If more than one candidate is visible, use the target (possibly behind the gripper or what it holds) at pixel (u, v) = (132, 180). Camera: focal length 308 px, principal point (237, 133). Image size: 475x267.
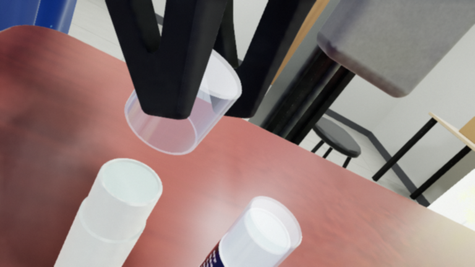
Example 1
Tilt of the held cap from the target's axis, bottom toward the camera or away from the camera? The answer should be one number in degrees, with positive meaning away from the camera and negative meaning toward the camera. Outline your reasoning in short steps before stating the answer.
Bottom at (163, 123)
10 mm back along its center line: (179, 101)
If it were straight, that would be at (176, 97)
The difference has a component of 1.7 px toward the camera
At about 1.47 px/mm, that's 1.7 / 1.47 = 1.2 mm
Its top leans asin(1.2 / 10) = 7° that way, so its bottom points away from the camera
Final answer: 7
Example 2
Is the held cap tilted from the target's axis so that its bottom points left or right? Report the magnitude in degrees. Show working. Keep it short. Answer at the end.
Bottom at (163, 123)
10 mm back along its center line: (179, 101)
If it were straight, that would be at (176, 97)
The difference has a component of 4.0 px right
At about 3.44 px/mm, that's 4.0 / 3.44 = 1.2 mm
Its top leans asin(1.2 / 10) = 7° that way, so its bottom points left
Final answer: Left, 7°
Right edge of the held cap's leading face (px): (197, 143)
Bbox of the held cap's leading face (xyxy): [124, 94, 198, 155]
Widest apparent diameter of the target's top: 67 px
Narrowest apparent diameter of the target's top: 45 px
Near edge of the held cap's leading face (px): (150, 147)
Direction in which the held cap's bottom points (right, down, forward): [-0.59, 0.63, 0.50]
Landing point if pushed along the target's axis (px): (133, 180)
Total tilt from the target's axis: 9°
